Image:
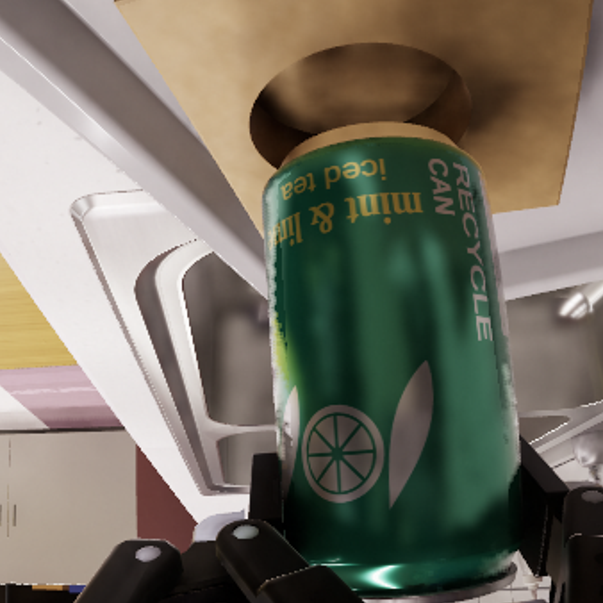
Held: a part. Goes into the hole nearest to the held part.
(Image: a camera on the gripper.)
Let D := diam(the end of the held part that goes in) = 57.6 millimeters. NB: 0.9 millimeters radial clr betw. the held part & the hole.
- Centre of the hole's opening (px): [361, 123]
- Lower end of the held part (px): [369, 163]
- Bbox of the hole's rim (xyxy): [249, 42, 471, 186]
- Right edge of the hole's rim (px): [471, 109]
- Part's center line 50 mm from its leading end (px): [391, 353]
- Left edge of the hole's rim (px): [252, 142]
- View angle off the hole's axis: 50°
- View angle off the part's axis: 65°
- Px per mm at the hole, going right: 3.8
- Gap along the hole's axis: 11.5 mm
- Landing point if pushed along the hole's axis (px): [363, 130]
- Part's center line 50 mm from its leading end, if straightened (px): [397, 342]
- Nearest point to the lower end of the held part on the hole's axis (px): [367, 157]

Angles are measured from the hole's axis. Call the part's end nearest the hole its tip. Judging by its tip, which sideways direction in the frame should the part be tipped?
Left

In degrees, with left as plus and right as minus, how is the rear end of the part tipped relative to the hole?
+2°

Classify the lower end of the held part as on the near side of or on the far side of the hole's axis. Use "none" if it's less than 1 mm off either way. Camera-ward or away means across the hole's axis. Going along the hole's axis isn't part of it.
Far side

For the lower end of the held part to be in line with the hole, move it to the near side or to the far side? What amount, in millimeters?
Near side, 2.9 mm

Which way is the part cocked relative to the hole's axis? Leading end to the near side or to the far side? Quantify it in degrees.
Near side, 11°
